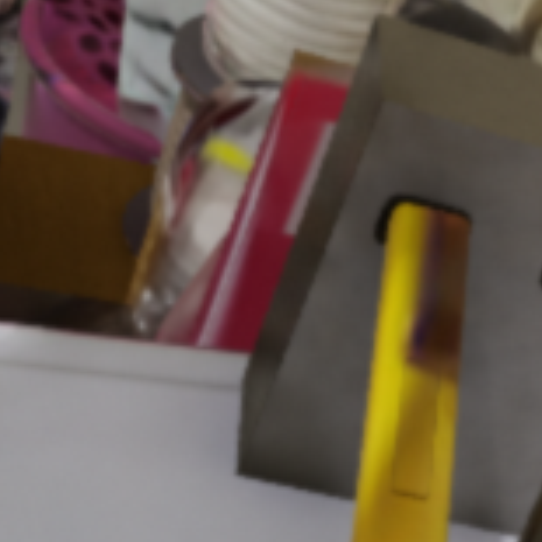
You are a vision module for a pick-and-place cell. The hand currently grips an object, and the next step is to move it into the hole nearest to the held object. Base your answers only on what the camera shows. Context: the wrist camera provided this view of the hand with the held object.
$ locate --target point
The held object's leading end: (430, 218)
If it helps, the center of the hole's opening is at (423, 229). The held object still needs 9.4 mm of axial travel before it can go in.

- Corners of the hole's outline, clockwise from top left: (390, 189), (478, 214), (454, 266), (367, 243)
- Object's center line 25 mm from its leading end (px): (419, 330)
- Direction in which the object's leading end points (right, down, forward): [0.08, -0.83, 0.55]
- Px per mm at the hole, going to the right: 5.5
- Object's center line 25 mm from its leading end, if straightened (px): (439, 306)
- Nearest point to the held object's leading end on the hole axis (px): (425, 259)
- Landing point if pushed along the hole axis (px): (427, 188)
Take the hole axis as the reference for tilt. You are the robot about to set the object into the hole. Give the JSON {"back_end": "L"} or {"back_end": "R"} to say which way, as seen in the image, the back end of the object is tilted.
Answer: {"back_end": "L"}
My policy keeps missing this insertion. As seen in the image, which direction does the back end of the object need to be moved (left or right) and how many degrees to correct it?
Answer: Right, 8 degrees
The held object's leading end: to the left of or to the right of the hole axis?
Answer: Right
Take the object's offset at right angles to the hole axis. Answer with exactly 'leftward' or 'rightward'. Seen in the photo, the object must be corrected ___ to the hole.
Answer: leftward
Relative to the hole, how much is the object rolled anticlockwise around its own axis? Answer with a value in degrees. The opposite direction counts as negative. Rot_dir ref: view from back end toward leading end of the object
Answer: 5
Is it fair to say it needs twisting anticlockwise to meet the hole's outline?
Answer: No
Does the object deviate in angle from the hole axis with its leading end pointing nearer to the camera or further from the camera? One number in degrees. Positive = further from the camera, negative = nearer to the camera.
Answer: -12
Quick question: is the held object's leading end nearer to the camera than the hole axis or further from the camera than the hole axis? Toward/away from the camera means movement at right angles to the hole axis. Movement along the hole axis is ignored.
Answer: Nearer
